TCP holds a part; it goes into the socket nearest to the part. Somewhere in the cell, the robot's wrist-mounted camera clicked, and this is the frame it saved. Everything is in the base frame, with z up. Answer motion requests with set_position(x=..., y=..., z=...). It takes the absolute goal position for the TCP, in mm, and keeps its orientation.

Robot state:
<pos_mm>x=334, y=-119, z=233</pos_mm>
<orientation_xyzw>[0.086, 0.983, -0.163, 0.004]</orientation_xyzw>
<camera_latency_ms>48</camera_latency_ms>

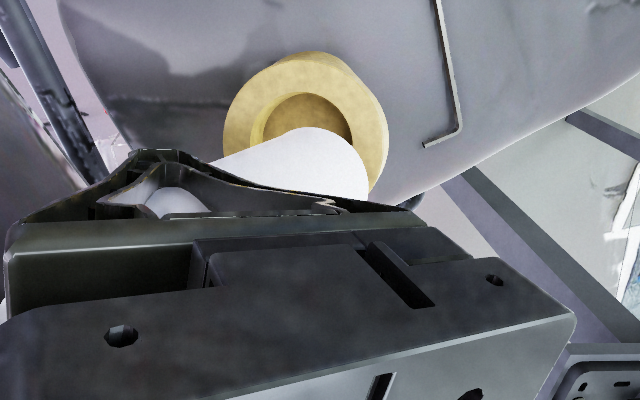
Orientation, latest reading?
[0.086, 0.983, -0.163, 0.004]
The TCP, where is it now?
x=334, y=-119, z=233
